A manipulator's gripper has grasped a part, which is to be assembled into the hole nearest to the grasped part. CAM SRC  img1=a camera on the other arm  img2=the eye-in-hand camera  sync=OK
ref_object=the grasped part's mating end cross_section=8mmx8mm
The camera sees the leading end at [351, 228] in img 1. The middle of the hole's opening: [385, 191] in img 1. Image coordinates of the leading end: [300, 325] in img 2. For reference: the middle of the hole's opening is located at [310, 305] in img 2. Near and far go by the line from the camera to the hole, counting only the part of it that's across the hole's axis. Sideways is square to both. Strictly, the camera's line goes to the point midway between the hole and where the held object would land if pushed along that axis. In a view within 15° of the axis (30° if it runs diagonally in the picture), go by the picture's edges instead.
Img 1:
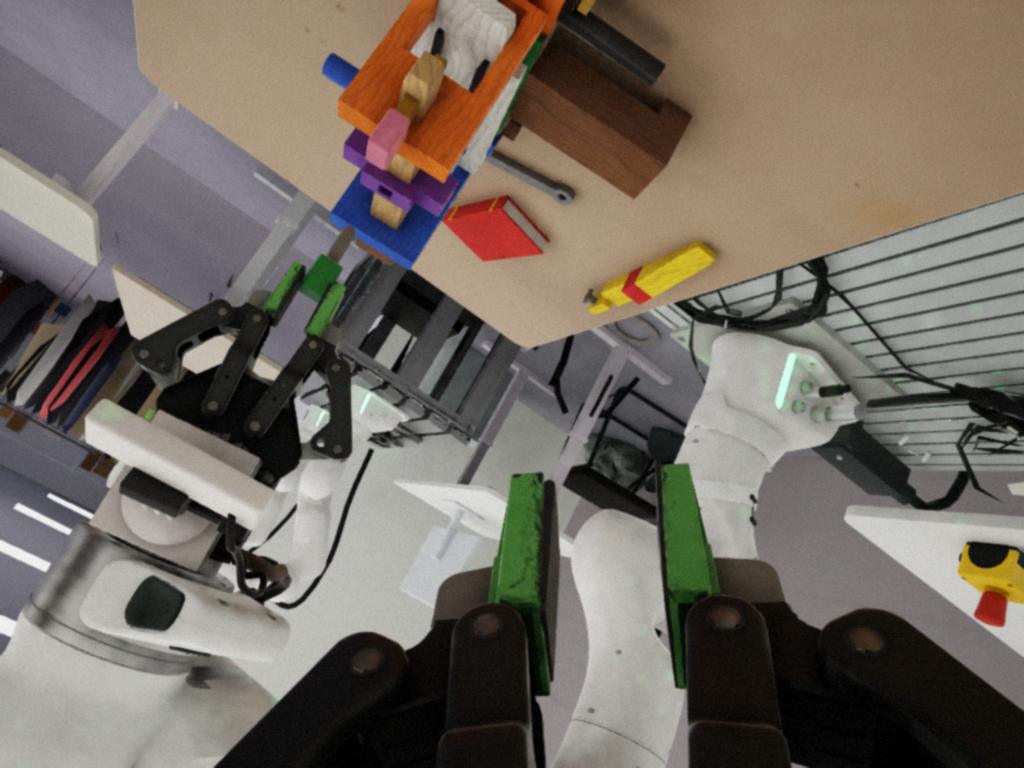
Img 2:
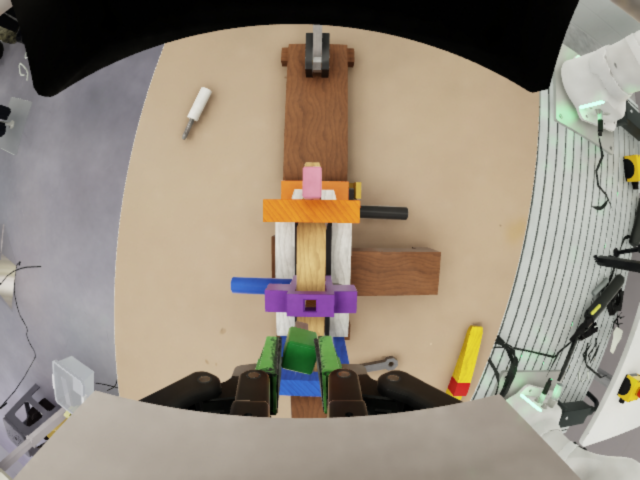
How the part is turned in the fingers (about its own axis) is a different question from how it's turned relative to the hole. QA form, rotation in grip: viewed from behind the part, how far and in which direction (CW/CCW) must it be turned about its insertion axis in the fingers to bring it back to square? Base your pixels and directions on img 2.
14° CCW

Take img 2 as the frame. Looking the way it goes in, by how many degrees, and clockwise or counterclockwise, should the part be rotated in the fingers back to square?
It should be rotated 14° counterclockwise back to square.

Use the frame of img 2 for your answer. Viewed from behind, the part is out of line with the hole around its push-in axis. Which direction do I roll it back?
Counterclockwise

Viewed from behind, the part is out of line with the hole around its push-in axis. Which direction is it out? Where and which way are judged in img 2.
Clockwise

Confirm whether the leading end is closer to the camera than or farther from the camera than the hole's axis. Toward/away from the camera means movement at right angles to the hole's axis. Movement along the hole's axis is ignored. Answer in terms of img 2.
farther

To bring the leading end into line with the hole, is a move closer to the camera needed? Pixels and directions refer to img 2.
yes

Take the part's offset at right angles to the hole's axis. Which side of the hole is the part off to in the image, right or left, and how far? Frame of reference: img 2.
Left, 5 mm

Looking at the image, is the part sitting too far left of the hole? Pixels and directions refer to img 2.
Yes

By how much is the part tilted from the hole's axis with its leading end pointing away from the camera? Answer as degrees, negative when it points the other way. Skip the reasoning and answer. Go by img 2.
4

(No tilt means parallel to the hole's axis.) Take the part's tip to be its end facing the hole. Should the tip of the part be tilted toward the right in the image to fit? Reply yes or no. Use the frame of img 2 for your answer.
yes

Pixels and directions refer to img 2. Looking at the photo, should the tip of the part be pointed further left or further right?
It should be pointed further right.
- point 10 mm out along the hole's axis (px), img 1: [377, 203]
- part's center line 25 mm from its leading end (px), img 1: [332, 259]
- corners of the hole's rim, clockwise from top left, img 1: [379, 184], [392, 192], [390, 199], [378, 191]
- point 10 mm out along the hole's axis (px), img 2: [309, 310]
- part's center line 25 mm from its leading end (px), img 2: [300, 339]
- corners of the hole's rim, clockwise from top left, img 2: [304, 299], [316, 299], [316, 311], [304, 311]
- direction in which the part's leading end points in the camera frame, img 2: [-0.06, -0.04, 1.00]
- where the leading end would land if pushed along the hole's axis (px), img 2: [303, 309]
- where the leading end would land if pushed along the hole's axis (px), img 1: [377, 189]

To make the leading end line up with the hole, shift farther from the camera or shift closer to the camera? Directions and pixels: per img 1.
closer

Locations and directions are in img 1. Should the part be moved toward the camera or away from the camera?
toward the camera

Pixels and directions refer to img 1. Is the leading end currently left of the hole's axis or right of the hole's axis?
left

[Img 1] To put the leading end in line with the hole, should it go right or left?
right
